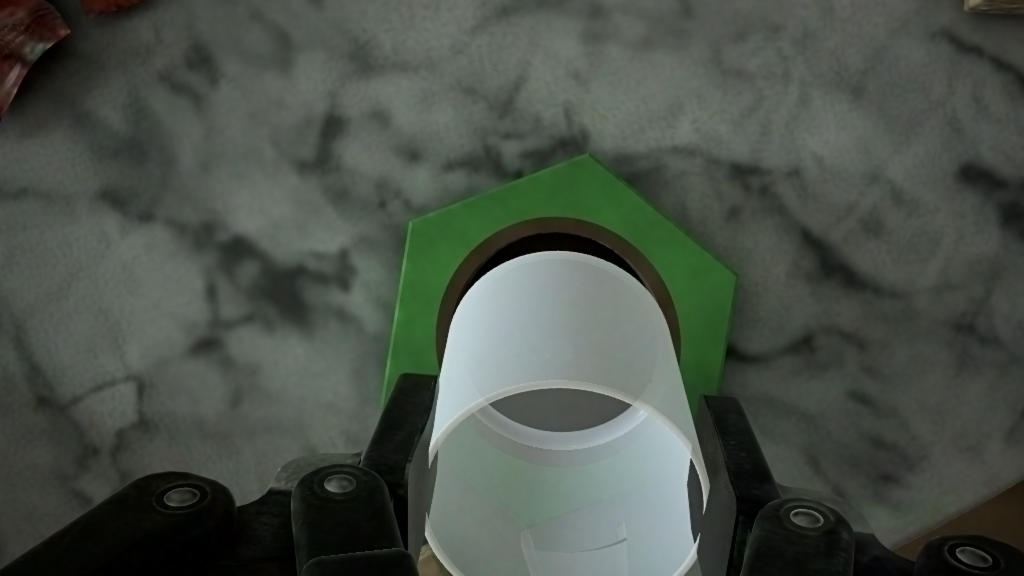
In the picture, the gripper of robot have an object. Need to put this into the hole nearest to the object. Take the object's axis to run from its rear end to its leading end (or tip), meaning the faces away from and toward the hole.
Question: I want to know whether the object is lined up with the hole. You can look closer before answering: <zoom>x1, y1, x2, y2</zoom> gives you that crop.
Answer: <zoom>250, 76, 750, 576</zoom>
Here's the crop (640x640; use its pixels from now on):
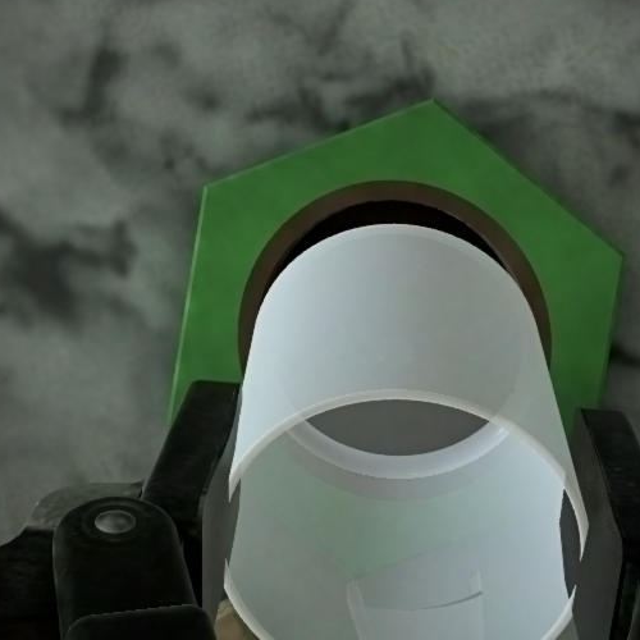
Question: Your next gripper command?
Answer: Swing the object's rear end 25° up in the image, pivoting on its leading end. Then slide it straight in.
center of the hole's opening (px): (393, 341)
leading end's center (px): (395, 349)
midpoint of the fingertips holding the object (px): (400, 454)
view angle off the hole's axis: 6°
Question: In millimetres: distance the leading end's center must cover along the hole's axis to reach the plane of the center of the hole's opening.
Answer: Hard to tell when looking along the axis: about 0 to 23 mm. A look from the side would settle it.
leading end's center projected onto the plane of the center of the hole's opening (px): (396, 341)
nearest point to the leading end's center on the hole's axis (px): (393, 349)
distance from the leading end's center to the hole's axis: 0.4 mm
